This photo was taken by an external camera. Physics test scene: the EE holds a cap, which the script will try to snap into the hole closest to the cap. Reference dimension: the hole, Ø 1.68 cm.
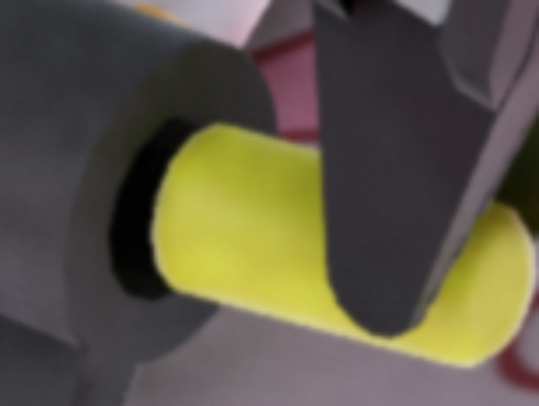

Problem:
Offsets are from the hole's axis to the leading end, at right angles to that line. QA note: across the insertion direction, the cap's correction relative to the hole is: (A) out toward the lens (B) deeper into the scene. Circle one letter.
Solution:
B

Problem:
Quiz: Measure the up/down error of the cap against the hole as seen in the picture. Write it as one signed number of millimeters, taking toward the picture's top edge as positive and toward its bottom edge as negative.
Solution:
+0.7 mm

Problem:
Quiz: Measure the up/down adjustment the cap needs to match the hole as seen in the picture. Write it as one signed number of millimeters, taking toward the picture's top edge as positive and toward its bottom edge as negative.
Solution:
-0.7 mm

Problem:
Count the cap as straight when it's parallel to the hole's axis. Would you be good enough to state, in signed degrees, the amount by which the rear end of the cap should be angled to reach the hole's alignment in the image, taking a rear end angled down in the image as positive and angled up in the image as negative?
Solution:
+5°

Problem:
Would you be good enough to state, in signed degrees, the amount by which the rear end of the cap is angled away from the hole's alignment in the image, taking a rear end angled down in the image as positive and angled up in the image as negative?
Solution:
-5°
